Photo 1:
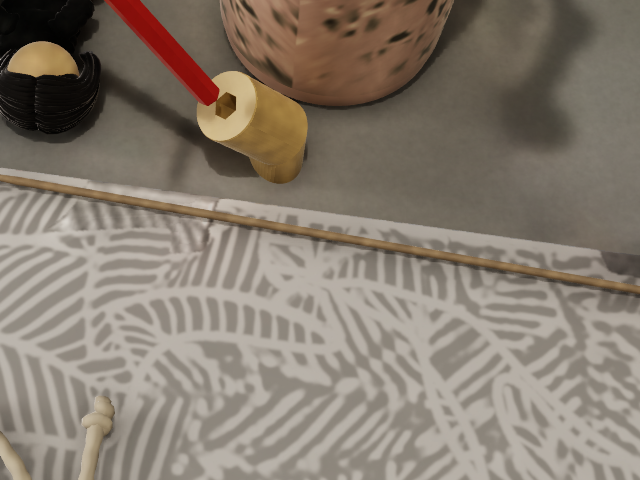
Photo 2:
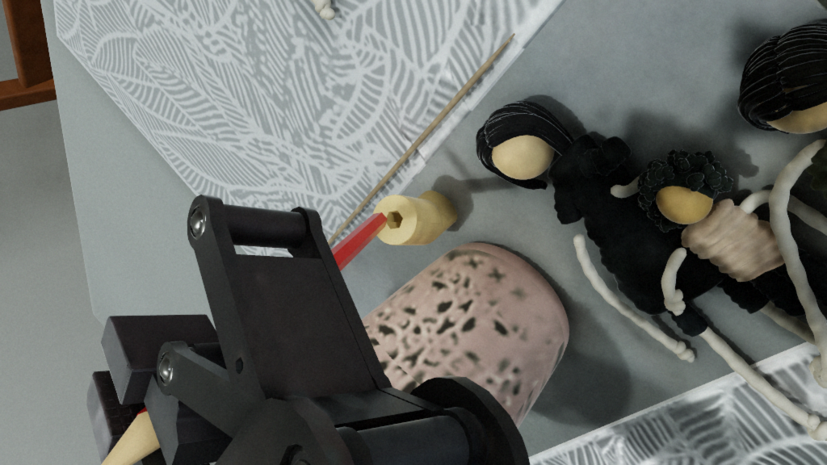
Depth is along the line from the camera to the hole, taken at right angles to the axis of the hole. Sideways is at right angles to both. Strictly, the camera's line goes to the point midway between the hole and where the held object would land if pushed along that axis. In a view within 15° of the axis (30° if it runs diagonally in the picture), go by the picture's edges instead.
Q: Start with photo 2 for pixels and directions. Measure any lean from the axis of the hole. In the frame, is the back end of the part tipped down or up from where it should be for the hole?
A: down

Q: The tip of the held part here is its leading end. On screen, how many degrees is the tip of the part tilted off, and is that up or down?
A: 14.4°, up

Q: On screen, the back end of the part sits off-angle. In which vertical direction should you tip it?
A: Up

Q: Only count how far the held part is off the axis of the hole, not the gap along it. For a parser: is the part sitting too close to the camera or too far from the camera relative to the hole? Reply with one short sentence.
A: It is too far from the camera.

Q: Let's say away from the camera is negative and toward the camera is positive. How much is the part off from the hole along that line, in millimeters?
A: -2 mm

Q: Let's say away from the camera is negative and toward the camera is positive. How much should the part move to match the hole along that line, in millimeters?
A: +2 mm

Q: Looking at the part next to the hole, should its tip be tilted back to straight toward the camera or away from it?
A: Its tip should be tilted back toward the camera.
